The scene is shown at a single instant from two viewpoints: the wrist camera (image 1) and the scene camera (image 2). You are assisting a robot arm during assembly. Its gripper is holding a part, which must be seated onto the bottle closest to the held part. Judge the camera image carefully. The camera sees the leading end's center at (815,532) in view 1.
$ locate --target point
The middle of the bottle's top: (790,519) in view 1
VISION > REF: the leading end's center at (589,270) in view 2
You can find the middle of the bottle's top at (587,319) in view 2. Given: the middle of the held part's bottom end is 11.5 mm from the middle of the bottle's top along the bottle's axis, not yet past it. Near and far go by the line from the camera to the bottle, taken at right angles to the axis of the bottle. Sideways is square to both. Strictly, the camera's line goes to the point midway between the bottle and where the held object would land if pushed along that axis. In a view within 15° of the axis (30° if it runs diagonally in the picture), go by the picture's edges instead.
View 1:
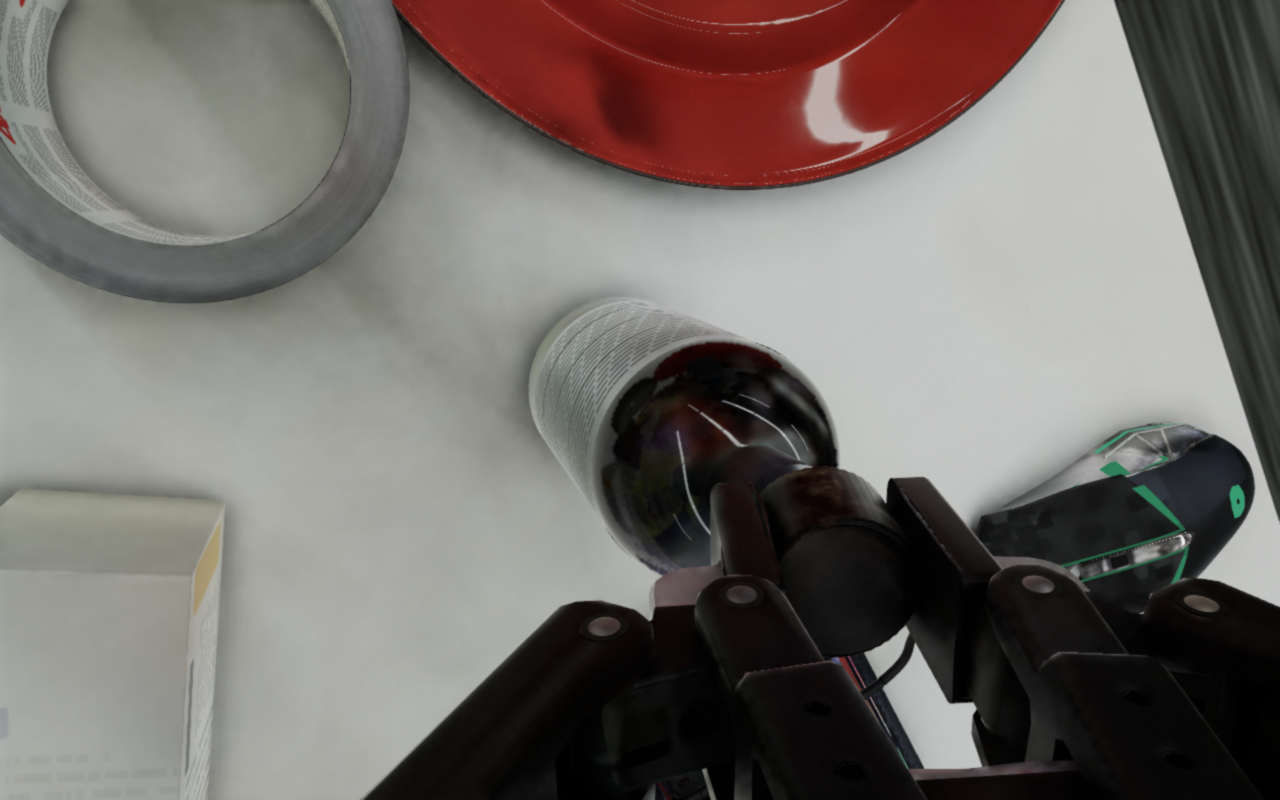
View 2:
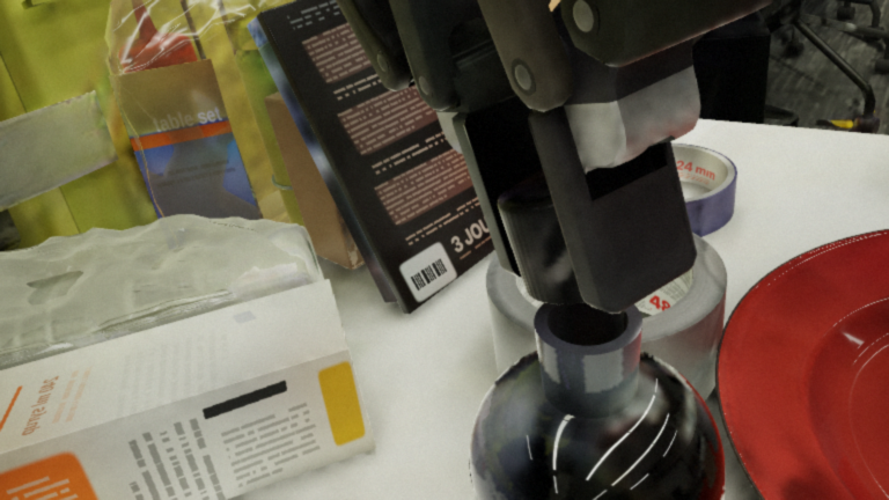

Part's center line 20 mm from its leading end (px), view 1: (840,592)
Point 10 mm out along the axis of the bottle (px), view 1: (813,537)
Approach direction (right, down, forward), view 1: [-0.28, -0.22, 0.93]
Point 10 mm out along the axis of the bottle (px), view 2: (585,280)
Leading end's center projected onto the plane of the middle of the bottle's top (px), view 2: (591,315)
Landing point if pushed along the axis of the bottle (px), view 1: (788,511)
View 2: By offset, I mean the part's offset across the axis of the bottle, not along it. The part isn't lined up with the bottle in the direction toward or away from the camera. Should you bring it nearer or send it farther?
Nearer
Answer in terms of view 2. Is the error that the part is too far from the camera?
Yes
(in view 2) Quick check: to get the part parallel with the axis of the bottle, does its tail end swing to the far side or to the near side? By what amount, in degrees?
Near side, 8°
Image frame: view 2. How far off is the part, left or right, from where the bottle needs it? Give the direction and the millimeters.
1.0 mm right
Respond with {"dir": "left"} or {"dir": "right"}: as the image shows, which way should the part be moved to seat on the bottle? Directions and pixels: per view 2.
{"dir": "left"}
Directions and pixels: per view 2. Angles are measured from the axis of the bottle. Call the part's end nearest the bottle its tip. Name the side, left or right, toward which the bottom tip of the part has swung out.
right
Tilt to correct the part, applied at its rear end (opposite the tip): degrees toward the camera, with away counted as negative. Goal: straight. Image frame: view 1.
-7°
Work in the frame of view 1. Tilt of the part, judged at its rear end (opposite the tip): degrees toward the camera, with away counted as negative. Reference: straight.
7°
